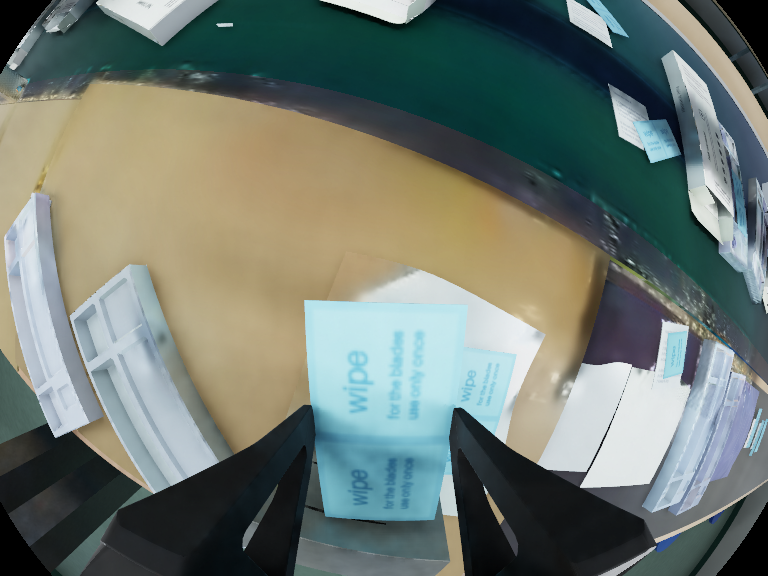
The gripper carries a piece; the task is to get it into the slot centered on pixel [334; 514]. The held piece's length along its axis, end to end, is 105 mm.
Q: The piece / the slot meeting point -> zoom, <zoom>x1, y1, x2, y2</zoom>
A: <zoom>160, 126, 610, 576</zoom>
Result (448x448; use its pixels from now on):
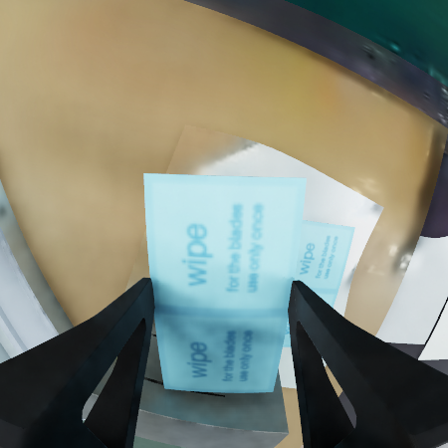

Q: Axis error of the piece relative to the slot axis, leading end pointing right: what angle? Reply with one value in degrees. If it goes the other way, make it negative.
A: 15

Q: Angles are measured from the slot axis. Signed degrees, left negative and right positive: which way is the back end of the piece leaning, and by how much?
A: -15°
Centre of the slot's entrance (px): (173,386)
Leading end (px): (218,392)
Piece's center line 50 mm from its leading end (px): (221,317)
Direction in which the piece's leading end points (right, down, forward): [-0.03, 0.98, 0.19]
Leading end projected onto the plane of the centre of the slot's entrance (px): (214,399)
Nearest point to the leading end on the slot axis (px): (176,378)
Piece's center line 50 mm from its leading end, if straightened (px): (256,323)
